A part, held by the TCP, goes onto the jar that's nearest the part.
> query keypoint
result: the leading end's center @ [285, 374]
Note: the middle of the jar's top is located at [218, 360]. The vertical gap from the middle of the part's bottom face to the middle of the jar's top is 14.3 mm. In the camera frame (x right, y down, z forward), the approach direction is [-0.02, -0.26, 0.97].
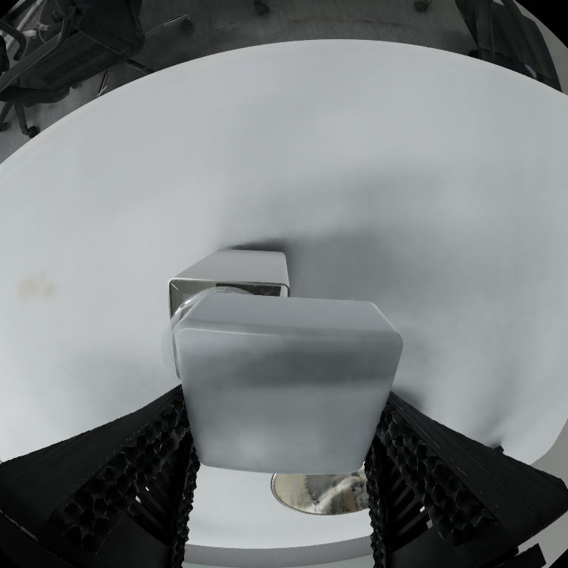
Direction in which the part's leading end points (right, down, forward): [0.01, -0.28, 0.96]
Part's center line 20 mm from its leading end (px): [284, 411]
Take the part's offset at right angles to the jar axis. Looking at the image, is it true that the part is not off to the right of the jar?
No
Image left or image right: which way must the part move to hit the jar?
Image left
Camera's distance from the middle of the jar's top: 11.5 cm
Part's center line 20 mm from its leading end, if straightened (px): [286, 410]
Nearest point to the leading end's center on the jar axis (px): [210, 379]
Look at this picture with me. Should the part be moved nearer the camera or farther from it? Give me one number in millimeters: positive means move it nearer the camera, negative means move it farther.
-8.9 mm
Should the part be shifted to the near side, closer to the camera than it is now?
No
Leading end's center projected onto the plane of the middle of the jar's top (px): [284, 354]
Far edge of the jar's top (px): [213, 405]
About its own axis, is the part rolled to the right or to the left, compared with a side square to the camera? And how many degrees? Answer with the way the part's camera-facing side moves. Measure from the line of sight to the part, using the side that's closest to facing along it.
Right, 2.8°
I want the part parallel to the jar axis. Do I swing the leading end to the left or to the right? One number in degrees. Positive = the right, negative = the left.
-1.4
